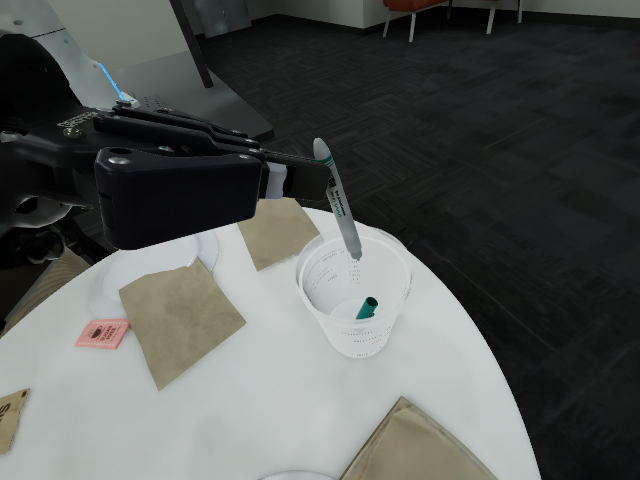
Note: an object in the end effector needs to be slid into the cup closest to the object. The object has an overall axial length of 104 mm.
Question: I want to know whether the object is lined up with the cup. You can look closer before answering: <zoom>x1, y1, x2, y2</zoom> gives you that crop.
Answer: <zoom>300, 190, 500, 390</zoom>
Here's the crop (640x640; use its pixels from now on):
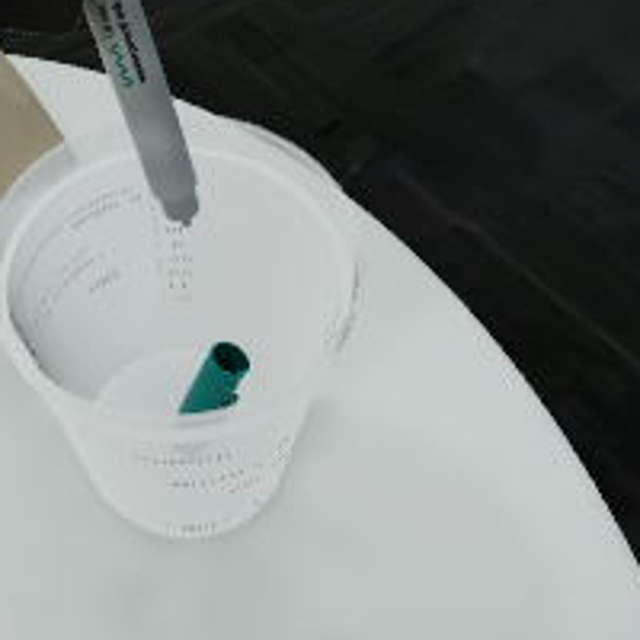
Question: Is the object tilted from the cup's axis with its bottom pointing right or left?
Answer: Right
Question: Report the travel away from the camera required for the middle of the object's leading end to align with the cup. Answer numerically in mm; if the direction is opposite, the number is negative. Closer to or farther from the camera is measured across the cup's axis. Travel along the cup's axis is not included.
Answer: -4.8
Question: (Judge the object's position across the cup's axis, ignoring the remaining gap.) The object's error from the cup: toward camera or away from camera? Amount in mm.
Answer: Away from camera, 4.8 mm.
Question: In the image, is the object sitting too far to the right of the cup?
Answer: Yes
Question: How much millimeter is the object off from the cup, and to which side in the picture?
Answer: 5.6 mm to the right
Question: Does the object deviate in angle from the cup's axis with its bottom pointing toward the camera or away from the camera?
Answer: Toward
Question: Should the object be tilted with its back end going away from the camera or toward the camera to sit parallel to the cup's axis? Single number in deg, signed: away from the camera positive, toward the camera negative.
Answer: -4
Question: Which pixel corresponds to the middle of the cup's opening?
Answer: x=166, y=243
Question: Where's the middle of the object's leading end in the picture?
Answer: x=187, y=225
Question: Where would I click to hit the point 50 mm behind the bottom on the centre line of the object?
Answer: x=135, y=73
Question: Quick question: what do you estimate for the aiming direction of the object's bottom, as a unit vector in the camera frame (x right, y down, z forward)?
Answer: [0.32, 0.70, 0.64]
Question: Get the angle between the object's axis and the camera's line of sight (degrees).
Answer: 43°
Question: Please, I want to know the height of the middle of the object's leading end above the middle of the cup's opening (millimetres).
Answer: 0.5 mm
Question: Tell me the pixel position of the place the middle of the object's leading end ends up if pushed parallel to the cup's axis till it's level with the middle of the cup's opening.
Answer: x=187, y=226
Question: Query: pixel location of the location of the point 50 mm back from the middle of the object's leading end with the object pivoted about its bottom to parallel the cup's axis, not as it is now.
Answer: x=179, y=77
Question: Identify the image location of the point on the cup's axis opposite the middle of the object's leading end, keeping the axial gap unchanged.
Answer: x=166, y=241
